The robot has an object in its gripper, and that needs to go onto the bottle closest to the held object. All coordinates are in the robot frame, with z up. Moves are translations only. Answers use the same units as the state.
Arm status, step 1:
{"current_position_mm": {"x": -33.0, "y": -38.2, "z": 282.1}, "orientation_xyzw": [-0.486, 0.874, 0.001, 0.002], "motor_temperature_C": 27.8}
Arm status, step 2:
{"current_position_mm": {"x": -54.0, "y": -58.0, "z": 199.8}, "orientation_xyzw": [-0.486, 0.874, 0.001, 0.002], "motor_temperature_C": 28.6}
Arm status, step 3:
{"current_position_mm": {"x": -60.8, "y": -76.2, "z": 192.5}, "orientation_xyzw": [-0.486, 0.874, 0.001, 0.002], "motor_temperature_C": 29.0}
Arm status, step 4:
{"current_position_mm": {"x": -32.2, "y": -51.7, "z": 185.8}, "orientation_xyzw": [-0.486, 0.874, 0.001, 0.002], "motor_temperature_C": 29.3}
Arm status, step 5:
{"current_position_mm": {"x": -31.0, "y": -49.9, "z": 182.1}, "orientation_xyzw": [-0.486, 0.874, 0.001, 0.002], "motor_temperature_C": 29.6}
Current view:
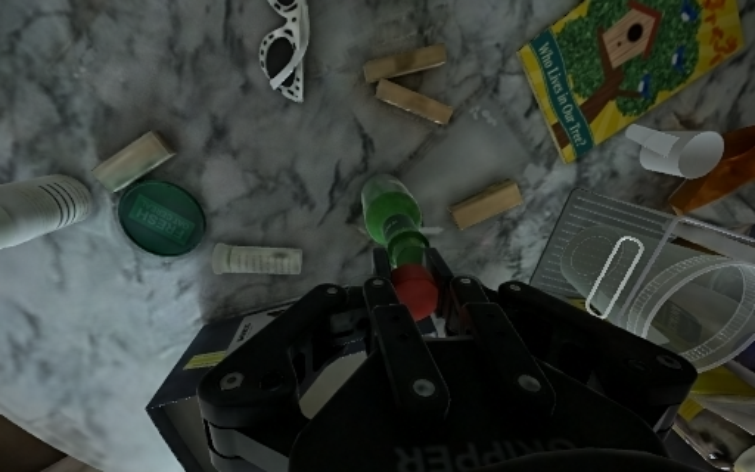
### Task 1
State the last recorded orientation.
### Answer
[-0.486, 0.874, 0.001, 0.002]

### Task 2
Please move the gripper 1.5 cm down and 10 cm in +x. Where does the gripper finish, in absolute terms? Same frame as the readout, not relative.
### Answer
{"x": 69.0, "y": -49.9, "z": 167.1}

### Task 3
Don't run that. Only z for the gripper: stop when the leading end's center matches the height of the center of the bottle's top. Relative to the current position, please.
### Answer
{"x": 0.0, "y": 0.0, "z": -28.5}
